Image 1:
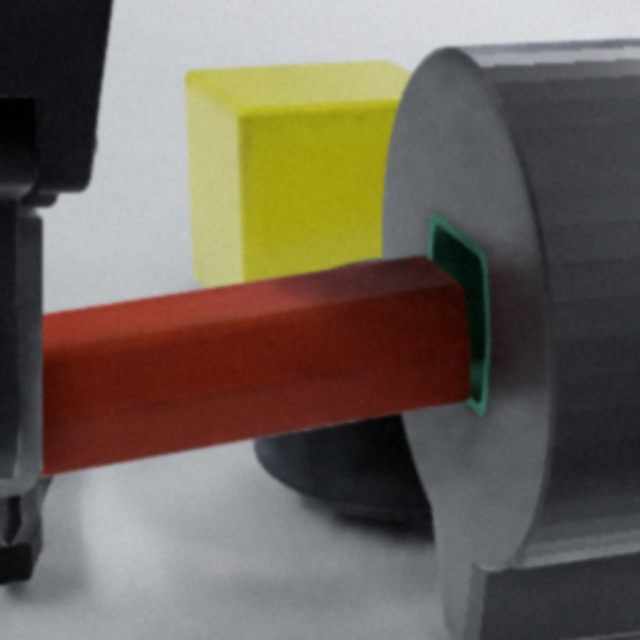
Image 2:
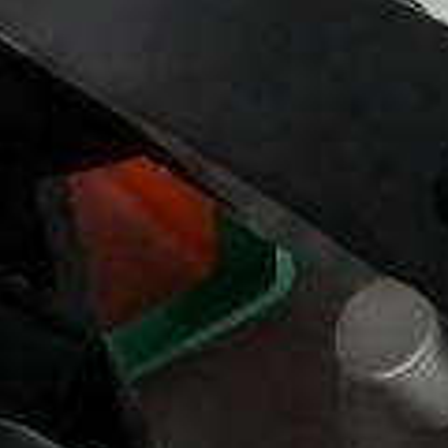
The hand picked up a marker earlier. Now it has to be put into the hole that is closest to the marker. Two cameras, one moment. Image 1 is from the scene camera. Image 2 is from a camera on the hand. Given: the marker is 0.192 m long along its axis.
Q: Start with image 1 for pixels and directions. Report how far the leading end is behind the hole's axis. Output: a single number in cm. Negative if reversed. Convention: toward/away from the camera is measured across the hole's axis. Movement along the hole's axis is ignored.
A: -0.24

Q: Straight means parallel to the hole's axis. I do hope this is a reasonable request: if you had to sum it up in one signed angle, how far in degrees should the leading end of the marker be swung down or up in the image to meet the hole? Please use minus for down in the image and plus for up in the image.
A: -4°
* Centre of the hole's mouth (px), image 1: [457, 312]
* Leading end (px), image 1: [447, 326]
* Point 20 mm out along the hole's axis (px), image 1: [319, 325]
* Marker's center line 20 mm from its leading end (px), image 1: [308, 350]
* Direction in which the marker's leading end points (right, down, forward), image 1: [0.91, -0.18, 0.37]
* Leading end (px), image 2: [133, 251]
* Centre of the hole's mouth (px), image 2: [171, 254]
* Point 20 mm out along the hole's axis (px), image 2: [63, 168]
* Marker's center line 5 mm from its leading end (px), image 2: [106, 228]
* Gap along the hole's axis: 0.25 cm
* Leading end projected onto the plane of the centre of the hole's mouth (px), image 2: [146, 260]
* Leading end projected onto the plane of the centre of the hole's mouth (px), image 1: [464, 324]
